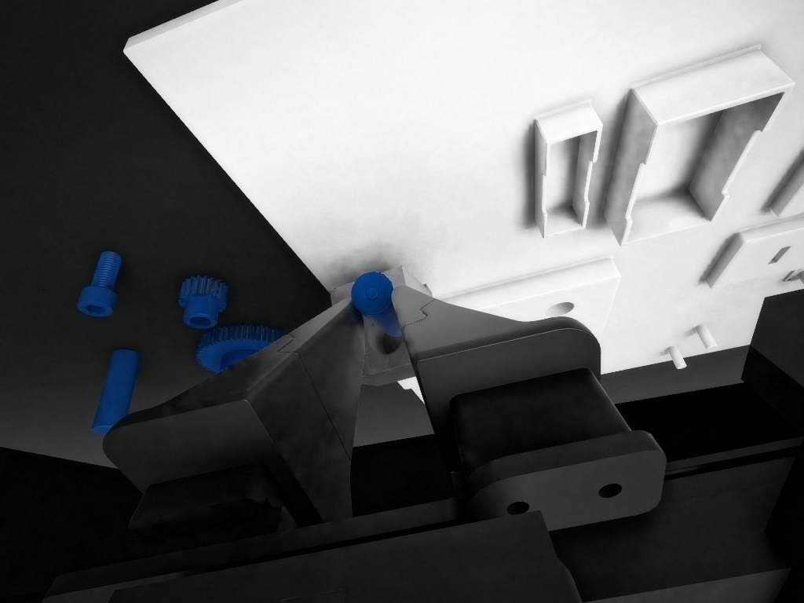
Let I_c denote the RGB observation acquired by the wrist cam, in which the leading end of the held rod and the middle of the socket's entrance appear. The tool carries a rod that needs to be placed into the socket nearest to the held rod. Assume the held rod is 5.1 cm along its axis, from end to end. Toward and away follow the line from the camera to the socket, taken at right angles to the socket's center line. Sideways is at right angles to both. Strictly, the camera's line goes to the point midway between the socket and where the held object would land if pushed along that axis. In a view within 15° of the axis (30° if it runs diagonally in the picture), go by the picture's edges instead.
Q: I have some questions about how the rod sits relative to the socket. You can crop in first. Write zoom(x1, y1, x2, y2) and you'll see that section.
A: zoom(300, 240, 440, 380)
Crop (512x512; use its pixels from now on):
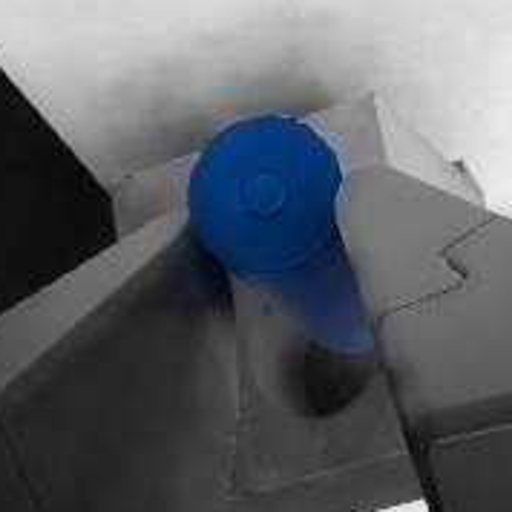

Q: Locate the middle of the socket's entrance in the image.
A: [312, 346]

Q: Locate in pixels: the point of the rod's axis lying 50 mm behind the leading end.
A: [264, 192]

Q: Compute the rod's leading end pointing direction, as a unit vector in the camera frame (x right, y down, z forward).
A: [0.14, 0.23, 0.96]

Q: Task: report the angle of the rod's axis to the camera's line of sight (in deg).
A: 14°

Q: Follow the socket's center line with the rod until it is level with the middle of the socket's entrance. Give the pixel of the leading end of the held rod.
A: [355, 297]

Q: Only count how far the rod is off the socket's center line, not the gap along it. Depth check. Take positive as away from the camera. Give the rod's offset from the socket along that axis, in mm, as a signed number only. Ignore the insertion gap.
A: -2

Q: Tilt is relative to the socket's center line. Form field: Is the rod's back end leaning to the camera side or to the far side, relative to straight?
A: The back end leans 11° to the camera side.

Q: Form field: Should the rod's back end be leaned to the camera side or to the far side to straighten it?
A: The back end should be leaned 11° to the far side.
